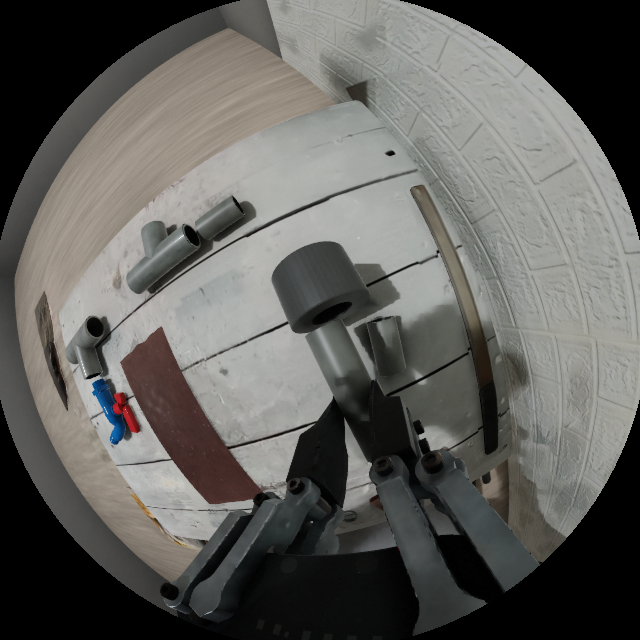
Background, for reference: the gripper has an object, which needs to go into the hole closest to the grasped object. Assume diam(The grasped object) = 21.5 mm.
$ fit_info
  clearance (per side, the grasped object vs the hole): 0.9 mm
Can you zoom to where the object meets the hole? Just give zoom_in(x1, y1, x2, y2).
zoom_in(220, 240, 390, 410)
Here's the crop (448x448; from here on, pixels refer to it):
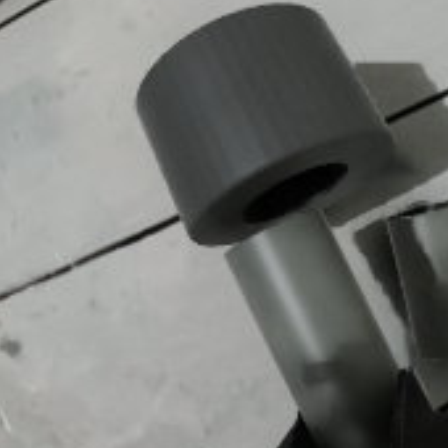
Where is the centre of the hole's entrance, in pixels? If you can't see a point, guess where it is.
(295,194)
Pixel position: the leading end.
(272,232)
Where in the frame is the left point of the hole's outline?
(241,220)
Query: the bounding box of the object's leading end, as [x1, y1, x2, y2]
[223, 207, 320, 256]
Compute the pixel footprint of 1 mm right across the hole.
5.1
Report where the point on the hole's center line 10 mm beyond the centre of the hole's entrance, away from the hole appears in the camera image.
(317,239)
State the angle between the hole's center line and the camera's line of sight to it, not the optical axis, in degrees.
74°
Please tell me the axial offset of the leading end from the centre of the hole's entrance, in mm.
4 mm
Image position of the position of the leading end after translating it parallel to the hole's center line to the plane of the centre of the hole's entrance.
(263,214)
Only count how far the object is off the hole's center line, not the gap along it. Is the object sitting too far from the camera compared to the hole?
Yes
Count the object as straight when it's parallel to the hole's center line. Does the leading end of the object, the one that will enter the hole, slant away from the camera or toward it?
toward
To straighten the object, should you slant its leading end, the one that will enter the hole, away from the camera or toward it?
away
